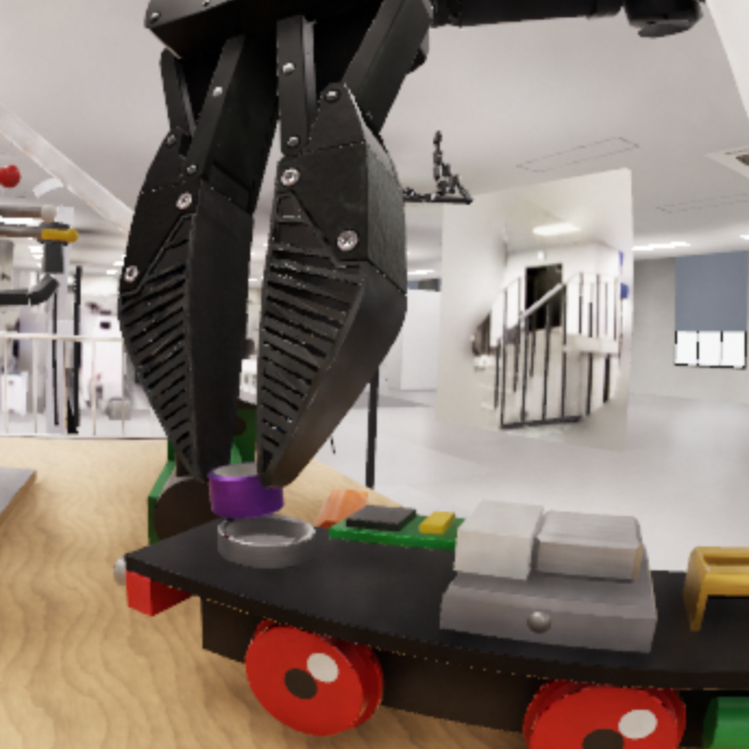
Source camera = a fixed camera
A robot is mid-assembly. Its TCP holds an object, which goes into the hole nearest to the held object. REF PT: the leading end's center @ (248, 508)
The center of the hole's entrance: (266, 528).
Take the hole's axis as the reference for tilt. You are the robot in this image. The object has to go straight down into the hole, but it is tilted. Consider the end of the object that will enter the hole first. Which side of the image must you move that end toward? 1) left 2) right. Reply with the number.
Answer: 1
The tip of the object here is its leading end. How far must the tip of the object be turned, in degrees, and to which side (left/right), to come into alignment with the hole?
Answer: 7 degrees, left
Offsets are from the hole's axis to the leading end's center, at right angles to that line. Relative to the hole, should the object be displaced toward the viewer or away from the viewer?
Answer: Toward the viewer
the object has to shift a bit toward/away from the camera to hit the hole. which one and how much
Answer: toward, 5.4 mm
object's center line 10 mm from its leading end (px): (244, 469)
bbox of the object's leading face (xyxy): [212, 498, 284, 519]
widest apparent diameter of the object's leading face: 73 px
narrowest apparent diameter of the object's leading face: 20 px
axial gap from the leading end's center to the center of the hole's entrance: 3.1 mm
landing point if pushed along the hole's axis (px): (248, 520)
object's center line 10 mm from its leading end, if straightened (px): (248, 469)
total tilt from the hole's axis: 7°
